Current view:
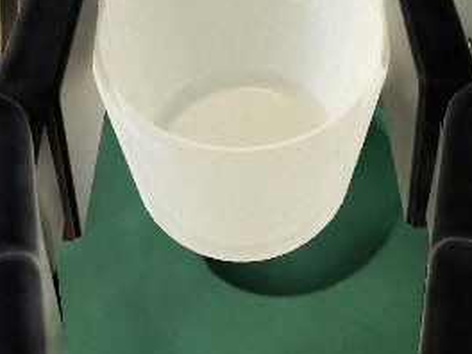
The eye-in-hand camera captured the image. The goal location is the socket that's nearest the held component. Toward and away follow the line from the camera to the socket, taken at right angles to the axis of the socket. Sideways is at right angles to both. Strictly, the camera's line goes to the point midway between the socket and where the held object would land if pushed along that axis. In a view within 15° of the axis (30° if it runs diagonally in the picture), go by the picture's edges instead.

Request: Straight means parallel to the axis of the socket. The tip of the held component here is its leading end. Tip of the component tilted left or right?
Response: Left
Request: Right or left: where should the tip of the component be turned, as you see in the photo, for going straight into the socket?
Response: right
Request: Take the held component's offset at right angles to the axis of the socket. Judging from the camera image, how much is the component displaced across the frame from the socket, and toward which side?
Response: 5.4 mm toward the left
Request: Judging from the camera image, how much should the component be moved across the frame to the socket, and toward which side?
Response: 5.4 mm toward the right
